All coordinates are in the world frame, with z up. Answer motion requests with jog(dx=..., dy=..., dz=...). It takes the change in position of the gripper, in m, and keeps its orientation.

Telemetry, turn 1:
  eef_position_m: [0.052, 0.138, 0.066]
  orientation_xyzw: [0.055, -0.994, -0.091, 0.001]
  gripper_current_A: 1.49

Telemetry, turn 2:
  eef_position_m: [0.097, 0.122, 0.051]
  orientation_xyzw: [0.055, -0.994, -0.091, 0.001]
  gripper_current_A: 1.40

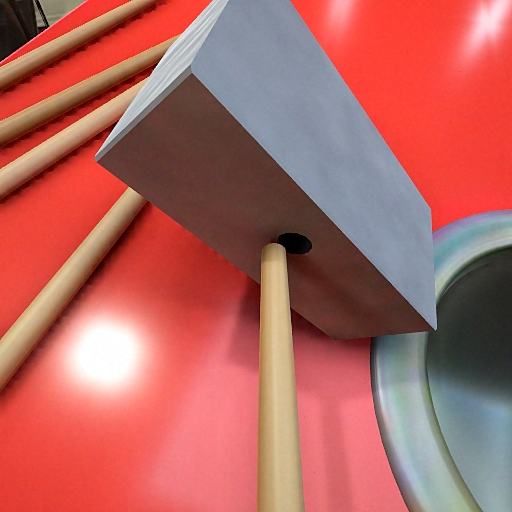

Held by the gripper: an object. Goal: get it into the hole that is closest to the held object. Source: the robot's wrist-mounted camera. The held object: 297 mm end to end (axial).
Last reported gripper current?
1.40 A

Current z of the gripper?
0.051 m
